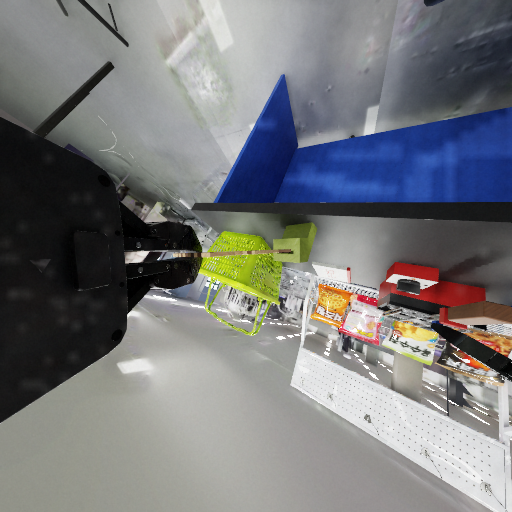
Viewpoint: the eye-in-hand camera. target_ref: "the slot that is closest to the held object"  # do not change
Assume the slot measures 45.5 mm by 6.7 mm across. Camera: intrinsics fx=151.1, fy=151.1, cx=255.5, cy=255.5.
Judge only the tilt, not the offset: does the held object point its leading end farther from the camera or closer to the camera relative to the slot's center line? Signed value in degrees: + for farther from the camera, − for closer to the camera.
2
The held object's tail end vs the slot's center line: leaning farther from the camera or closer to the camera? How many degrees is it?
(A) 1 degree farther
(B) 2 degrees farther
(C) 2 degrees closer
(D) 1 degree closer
C
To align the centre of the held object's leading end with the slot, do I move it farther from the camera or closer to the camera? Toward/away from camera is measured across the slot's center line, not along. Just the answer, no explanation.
Closer
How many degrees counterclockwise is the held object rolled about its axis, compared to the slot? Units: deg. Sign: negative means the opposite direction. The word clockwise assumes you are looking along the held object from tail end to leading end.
2
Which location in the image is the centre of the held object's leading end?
(277, 250)
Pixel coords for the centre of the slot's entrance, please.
(284, 252)
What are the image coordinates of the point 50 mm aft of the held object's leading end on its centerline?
(261, 251)
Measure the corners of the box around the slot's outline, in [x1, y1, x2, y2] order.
[277, 250, 293, 254]
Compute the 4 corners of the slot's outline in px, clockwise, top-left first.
(277, 250), (293, 250), (293, 254), (277, 253)
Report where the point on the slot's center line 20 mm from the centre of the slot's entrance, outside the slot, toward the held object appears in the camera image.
(278, 252)
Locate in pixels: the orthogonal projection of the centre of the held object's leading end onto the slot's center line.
(281, 252)
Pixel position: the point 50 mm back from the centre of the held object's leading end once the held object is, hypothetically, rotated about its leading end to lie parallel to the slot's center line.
(261, 251)
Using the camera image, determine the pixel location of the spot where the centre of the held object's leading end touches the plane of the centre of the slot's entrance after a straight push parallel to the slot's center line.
(281, 250)
